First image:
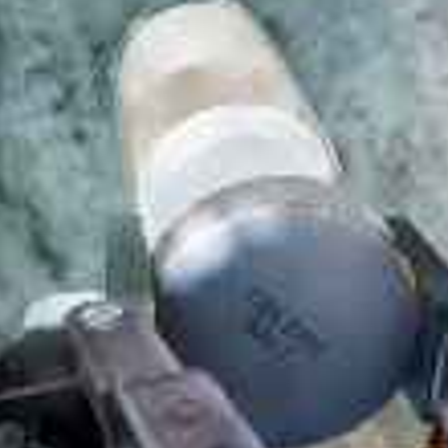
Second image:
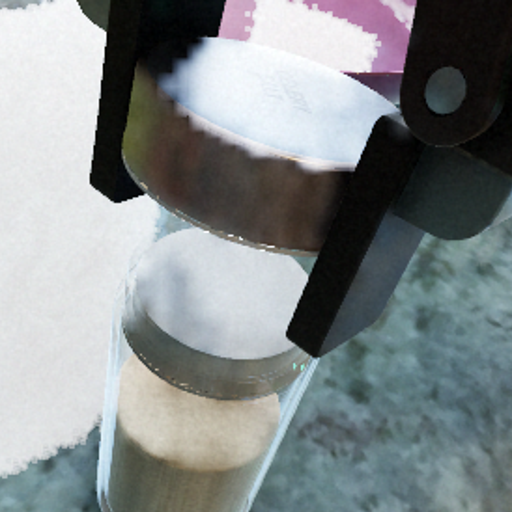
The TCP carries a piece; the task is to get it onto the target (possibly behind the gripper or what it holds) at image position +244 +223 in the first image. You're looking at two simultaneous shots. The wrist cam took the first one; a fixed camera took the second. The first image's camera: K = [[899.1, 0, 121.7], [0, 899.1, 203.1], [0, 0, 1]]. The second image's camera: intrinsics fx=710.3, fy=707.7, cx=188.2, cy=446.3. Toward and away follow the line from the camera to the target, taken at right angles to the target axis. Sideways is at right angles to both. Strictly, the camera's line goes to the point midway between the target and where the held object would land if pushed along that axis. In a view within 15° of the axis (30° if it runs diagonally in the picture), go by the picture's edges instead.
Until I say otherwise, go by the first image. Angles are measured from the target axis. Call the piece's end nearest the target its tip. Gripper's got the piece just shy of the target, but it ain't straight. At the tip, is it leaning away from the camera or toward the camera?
Away
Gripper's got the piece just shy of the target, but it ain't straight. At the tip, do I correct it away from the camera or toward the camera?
Toward
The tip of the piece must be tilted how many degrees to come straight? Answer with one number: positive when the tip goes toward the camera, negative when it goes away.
+10°
